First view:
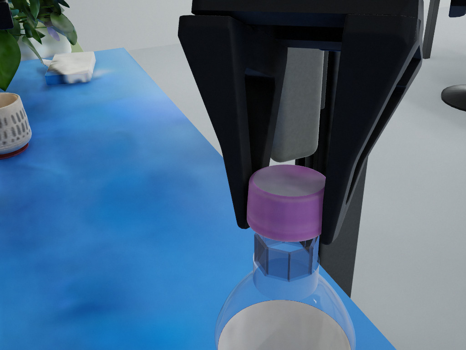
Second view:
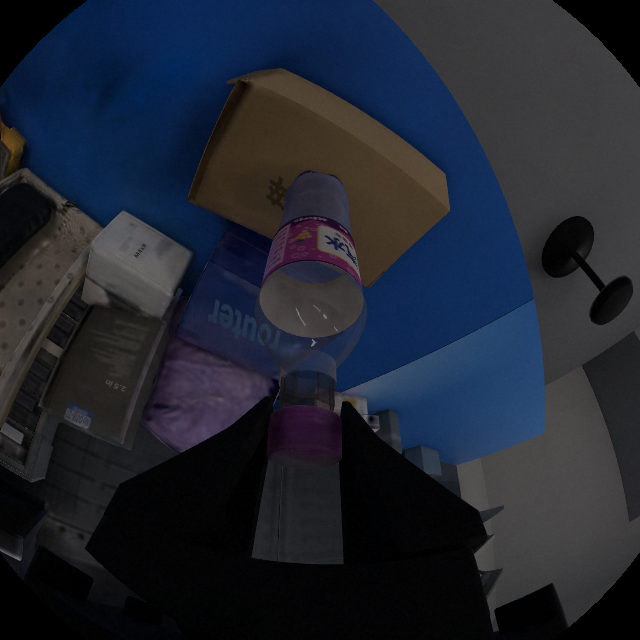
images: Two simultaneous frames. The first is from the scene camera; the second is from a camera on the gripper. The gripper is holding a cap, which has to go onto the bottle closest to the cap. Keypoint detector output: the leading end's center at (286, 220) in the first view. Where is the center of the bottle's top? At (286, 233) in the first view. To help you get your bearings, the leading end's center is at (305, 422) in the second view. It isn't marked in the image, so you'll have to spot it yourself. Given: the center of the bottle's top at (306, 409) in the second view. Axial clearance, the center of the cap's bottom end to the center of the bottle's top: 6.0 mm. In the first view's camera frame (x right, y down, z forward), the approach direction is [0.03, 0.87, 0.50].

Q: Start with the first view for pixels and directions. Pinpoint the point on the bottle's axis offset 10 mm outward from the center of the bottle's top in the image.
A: (287, 212)

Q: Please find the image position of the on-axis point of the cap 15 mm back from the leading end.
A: (288, 184)

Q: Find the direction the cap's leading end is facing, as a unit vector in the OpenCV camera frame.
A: [0.00, 0.90, 0.43]

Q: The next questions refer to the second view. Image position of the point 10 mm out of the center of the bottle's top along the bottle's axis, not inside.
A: (306, 431)

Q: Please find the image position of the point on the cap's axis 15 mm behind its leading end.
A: (304, 455)

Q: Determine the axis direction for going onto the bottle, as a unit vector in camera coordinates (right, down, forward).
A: [0.01, -0.74, 0.67]

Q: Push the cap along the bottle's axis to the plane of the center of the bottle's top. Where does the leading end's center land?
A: (306, 409)

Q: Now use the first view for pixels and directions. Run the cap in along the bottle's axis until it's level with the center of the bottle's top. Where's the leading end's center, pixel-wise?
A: (286, 233)

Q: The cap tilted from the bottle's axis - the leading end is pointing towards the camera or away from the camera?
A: towards

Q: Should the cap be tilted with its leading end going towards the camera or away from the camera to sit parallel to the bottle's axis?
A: away

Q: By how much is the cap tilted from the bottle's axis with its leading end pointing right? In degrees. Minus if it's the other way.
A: -1
